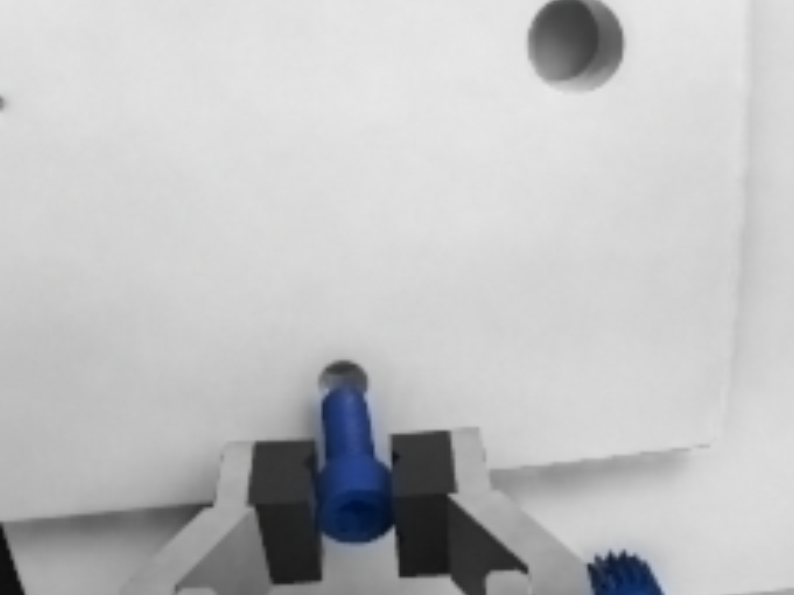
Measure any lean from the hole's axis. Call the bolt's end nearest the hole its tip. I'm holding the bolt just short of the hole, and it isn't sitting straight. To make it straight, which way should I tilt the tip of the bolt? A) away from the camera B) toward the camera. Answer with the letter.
A
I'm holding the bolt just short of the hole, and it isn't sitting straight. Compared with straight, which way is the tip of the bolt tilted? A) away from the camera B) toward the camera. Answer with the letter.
B
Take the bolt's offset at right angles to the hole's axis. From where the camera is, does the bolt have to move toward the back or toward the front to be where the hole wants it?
front
